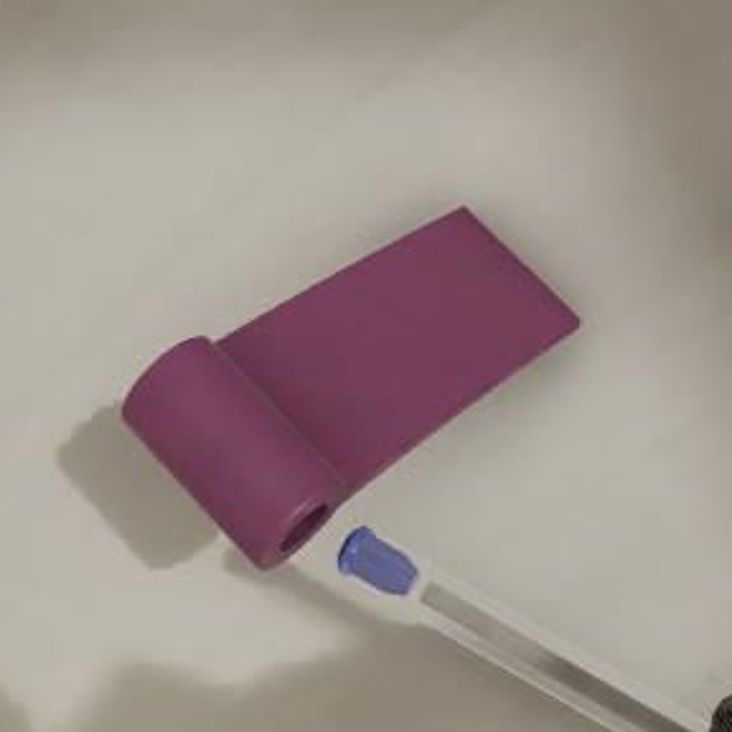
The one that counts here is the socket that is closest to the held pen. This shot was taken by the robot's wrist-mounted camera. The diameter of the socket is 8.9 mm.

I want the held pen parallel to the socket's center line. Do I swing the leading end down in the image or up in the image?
Up
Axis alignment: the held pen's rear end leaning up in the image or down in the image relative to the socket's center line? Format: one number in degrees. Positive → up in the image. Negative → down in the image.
15
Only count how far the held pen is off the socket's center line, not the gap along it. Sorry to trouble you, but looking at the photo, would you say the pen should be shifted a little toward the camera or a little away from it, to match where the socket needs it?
toward
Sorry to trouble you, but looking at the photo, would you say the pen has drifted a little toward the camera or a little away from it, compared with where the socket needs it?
away
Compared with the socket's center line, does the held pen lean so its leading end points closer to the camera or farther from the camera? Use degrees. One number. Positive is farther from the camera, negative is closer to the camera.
2
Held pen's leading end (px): (346, 545)
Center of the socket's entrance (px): (303, 528)
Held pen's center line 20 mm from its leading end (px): (468, 616)
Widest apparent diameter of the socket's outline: 65 px
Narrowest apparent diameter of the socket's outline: 15 px
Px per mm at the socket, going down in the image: 7.4
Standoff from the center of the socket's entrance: 4.6 mm
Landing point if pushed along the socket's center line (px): (324, 522)
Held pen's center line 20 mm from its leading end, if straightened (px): (445, 646)
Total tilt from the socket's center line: 15 deg
